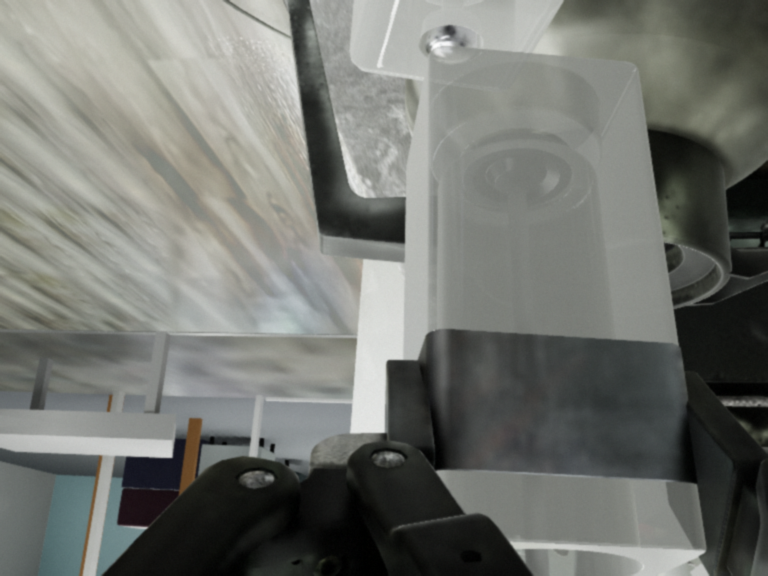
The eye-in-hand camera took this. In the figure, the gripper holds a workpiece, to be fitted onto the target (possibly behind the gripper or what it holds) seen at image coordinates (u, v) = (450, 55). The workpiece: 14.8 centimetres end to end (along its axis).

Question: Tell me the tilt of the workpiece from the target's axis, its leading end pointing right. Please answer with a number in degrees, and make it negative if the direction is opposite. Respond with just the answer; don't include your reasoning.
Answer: -3
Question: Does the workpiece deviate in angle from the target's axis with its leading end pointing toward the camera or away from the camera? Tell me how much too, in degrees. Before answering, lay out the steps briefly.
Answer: If it were straight, the workpiece would be seen about 60° from end-on
It's seen about 51° from end-on
Its rear end leans 60 - 51 = 9° toward the camera, so its leading end points away from the camera
So: Away, 9 deg
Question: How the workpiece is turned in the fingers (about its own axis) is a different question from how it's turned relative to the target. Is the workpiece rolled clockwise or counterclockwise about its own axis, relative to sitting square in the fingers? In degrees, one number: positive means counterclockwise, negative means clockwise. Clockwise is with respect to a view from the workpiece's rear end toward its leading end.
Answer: -4
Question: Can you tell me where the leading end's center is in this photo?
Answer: (512, 119)
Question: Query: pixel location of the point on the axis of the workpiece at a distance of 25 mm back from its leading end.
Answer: (517, 206)
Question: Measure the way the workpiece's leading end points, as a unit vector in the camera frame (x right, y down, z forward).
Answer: [0.03, -0.88, 0.47]
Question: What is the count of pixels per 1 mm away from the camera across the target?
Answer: 2.3
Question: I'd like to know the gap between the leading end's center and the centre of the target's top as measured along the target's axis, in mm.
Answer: 18.2 mm
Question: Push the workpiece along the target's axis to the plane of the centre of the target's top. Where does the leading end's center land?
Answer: (513, 55)
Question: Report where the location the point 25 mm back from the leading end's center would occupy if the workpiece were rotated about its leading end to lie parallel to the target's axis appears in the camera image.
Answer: (511, 214)
